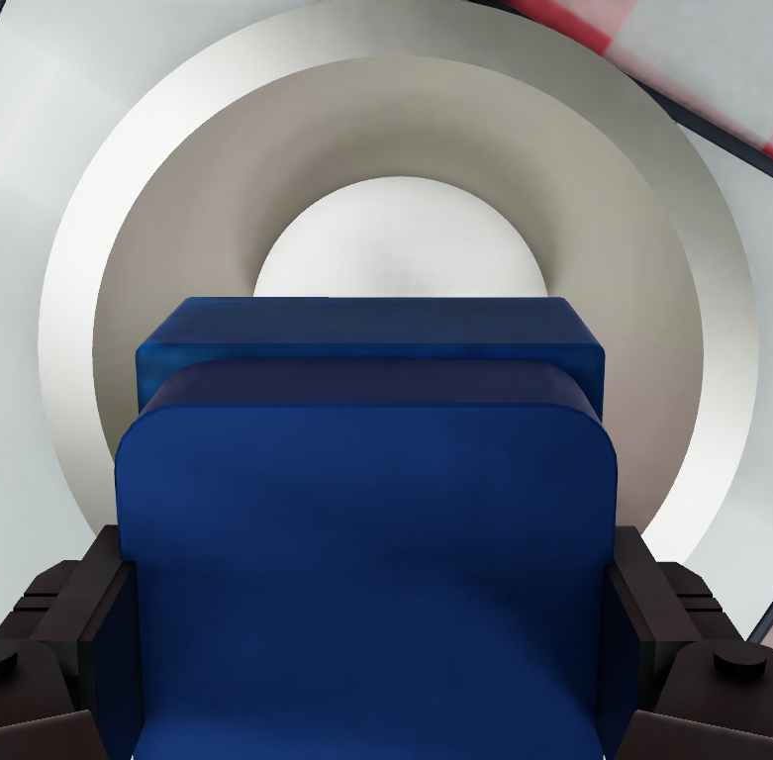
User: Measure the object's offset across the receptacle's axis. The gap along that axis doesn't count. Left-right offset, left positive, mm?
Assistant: 3 mm
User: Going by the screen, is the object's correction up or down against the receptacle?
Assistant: The correction is up on the screen.
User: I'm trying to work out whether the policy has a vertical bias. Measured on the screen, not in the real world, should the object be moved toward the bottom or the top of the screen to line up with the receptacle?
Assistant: Top
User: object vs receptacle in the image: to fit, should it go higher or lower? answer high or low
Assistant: high
